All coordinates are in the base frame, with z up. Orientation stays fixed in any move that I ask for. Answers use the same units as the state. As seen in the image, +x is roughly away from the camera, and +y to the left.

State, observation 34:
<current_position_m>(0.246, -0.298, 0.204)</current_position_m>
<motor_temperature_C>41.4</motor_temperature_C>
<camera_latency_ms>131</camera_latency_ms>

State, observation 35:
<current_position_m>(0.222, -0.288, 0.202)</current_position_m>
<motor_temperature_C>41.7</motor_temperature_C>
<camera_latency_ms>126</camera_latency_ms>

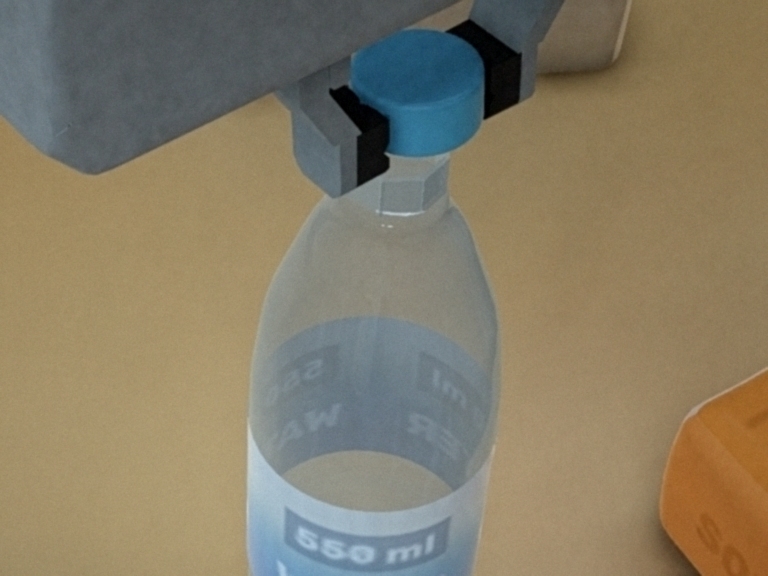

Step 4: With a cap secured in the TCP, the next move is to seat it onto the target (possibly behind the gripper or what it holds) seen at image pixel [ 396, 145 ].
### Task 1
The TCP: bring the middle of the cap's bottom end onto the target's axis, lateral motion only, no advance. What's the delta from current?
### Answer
(-0.006, 0.005, 0.000)

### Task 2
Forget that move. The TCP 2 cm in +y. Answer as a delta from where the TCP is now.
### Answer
(0.000, 0.020, 0.000)
